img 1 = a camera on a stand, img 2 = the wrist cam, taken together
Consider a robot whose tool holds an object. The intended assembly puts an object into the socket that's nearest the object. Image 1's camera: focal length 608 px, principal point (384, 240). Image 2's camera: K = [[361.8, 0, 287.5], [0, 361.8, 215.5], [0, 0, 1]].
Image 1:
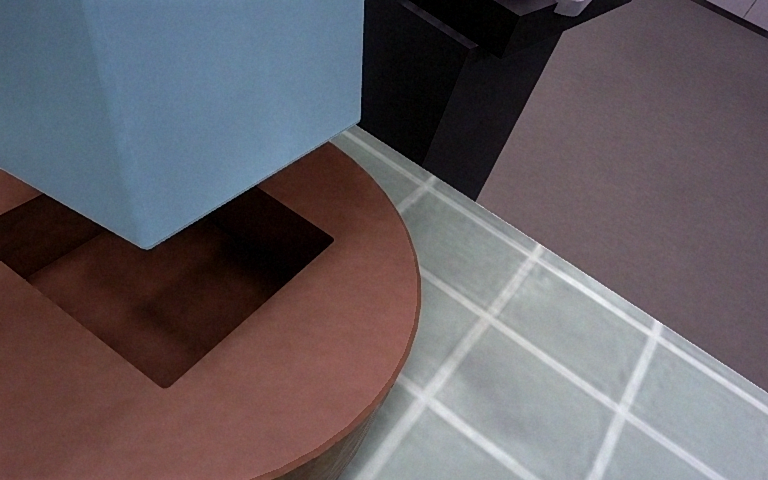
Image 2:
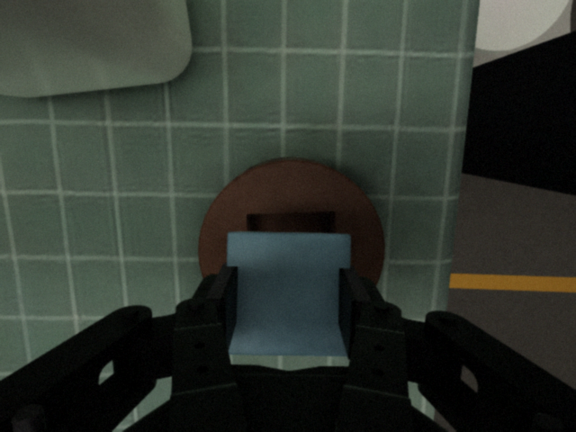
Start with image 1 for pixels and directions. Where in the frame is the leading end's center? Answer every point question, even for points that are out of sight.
(169, 132)
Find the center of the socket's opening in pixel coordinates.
(169, 236)
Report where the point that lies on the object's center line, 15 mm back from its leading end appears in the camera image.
(154, 51)
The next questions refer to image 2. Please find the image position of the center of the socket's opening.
(292, 254)
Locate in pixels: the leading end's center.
(287, 277)
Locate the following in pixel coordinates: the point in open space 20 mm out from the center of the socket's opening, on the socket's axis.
(293, 265)
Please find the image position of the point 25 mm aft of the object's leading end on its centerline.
(287, 284)
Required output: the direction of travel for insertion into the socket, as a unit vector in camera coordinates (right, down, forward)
[-0.02, -0.21, 0.98]
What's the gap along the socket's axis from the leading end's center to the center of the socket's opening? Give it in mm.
33 mm
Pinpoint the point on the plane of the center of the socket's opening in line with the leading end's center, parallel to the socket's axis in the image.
(286, 258)
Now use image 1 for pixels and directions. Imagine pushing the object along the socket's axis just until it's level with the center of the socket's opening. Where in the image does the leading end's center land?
(164, 251)
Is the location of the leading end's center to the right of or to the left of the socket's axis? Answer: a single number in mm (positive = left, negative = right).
1
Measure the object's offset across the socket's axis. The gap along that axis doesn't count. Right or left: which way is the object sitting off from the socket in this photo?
left
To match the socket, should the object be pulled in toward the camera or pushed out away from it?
Pushed out
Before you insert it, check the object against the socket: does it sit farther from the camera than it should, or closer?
Closer
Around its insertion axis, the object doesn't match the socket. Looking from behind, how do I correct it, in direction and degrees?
Counter-clockwise by 3.0°
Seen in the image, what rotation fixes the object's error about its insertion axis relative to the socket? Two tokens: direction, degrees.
anticlockwise 3.0
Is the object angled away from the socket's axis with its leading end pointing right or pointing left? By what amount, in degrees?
10.7° right
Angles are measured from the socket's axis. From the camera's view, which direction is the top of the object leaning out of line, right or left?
Left
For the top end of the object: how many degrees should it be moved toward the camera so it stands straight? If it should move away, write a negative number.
+10.2°
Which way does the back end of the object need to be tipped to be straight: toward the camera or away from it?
The back end needs to be tipped toward the camera.
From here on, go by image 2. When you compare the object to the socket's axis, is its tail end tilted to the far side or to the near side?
Near side
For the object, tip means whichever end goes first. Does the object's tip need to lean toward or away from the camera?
It needs to lean toward the camera.
